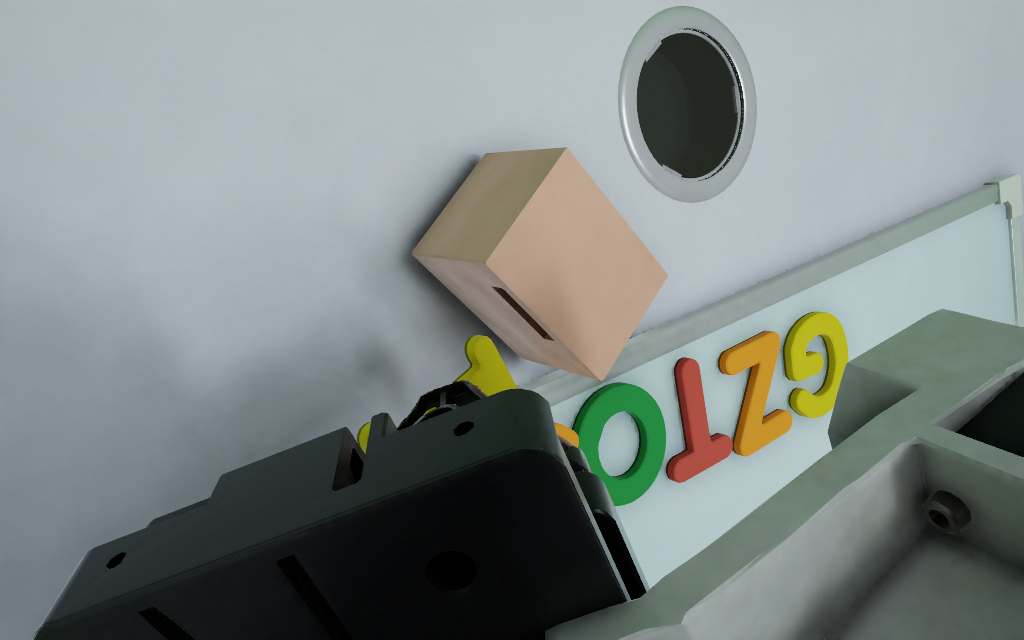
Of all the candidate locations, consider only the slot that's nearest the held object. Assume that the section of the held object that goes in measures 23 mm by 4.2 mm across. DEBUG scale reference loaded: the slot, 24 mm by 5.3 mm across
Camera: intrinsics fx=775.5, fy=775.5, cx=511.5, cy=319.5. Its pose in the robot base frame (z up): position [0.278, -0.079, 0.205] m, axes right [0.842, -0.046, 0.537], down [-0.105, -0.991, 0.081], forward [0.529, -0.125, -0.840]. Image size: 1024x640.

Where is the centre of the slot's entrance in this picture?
[524, 314]

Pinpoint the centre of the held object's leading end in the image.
[502, 365]

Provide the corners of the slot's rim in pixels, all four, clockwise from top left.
[491, 286], [502, 288], [555, 341], [543, 338]

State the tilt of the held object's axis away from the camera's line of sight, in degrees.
60

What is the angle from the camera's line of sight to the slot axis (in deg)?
74

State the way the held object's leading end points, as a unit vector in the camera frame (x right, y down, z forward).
[0.63, -0.56, 0.54]

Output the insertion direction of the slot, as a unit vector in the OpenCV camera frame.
[0.54, -0.80, 0.27]

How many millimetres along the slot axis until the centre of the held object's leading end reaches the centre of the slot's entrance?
14.9 mm

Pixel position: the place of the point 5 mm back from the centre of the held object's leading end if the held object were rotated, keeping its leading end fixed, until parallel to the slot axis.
[492, 381]

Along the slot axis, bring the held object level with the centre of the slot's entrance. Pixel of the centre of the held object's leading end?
[532, 320]

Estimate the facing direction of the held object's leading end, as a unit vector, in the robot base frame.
[0.87, 0.46, -0.16]

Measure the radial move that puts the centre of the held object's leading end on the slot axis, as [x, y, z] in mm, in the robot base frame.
[-2.0, 1.8, -1.1]

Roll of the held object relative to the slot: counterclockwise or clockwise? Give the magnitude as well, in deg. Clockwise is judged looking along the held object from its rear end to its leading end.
1° counterclockwise

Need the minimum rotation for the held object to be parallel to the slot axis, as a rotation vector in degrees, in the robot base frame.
[7, -7, 19]

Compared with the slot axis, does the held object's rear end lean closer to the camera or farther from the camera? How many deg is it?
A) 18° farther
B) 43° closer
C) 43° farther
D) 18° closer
D

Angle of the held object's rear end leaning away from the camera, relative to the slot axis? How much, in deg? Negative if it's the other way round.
-18
